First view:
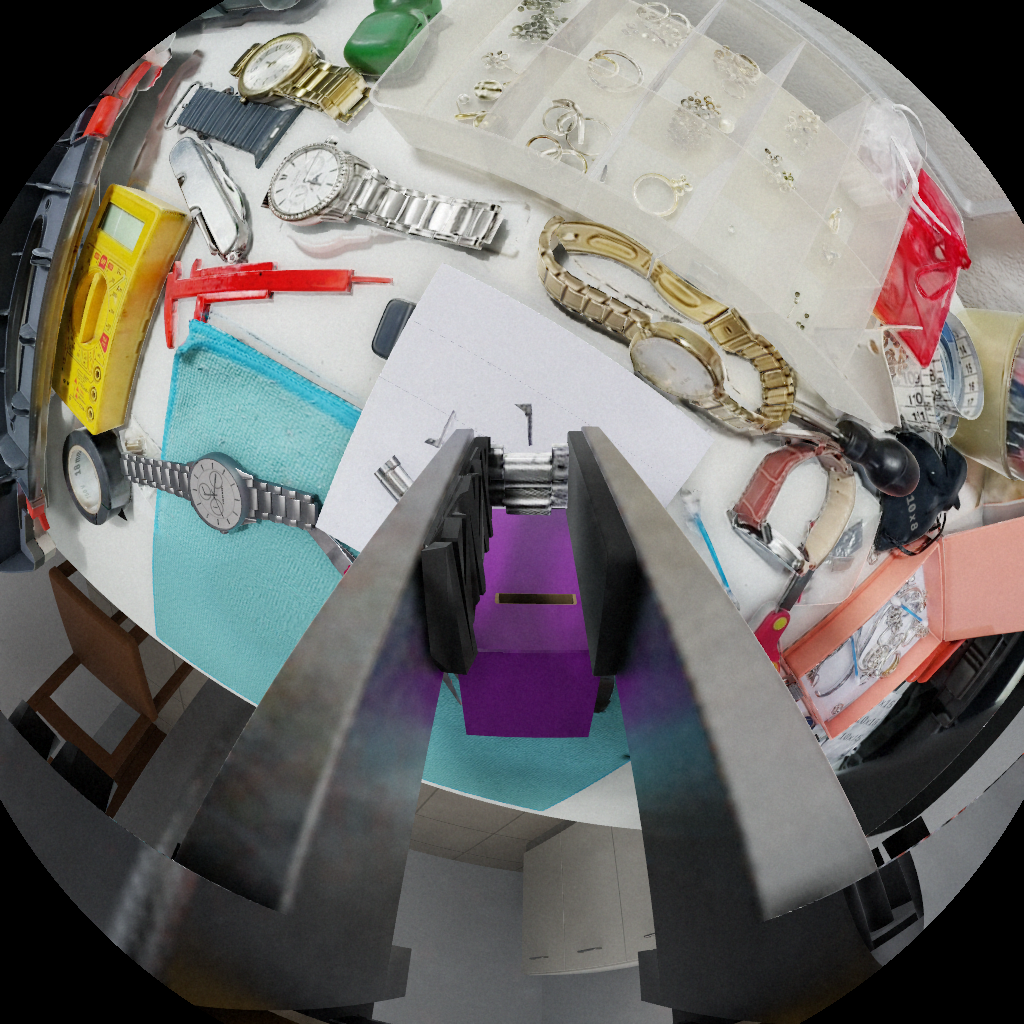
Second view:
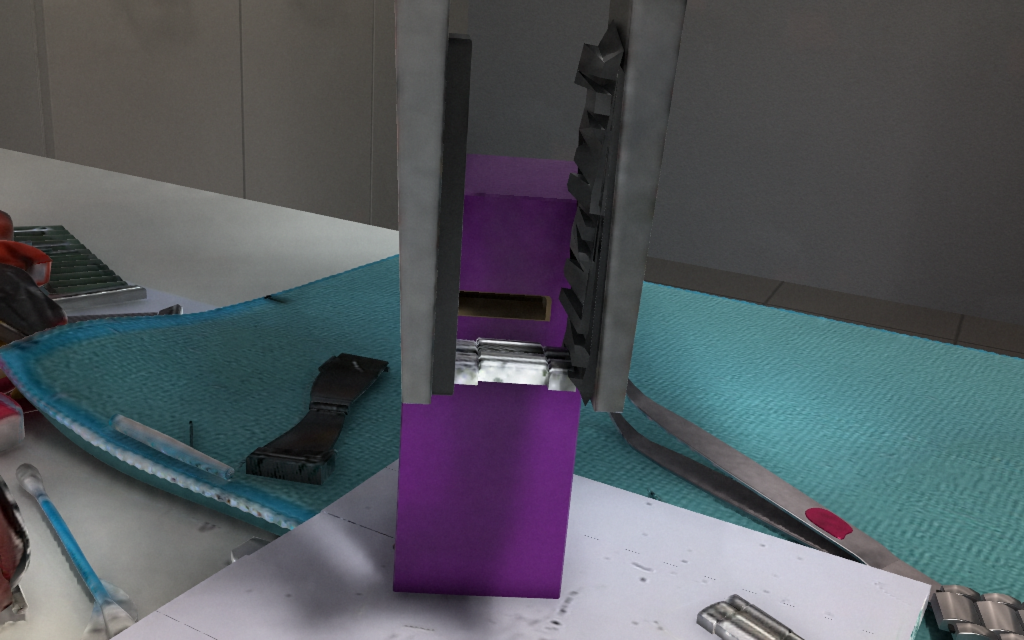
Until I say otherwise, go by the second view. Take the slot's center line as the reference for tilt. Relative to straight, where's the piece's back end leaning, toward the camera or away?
It's leaning toward the camera.
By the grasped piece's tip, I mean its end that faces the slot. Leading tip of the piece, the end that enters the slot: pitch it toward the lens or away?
Toward the lens
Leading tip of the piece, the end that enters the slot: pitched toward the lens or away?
Away
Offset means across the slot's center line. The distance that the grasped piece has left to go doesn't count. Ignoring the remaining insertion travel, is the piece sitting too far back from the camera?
No.
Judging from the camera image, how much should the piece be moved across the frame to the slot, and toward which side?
2 mm toward the left
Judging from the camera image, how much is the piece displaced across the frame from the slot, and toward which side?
2 mm toward the right
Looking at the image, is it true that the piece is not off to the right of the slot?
No
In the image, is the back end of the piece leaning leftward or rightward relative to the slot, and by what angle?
Rightward, 2°
